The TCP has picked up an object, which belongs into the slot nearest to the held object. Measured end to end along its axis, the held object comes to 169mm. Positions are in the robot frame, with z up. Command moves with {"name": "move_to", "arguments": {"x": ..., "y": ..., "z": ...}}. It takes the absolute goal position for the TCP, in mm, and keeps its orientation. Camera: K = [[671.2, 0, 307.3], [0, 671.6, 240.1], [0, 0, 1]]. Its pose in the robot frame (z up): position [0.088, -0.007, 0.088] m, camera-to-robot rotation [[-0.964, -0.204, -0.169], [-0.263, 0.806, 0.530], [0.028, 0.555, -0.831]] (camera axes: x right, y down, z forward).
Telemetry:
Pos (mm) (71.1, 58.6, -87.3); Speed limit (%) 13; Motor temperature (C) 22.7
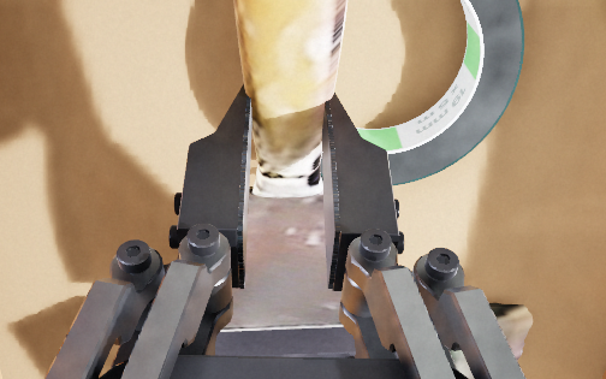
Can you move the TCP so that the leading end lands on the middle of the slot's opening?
{"name": "move_to", "arguments": {"x": 63.6, "y": 75.0, "z": -89.2}}
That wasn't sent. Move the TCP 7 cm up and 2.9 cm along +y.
{"name": "move_to", "arguments": {"x": 71.1, "y": 87.6, "z": -17.3}}
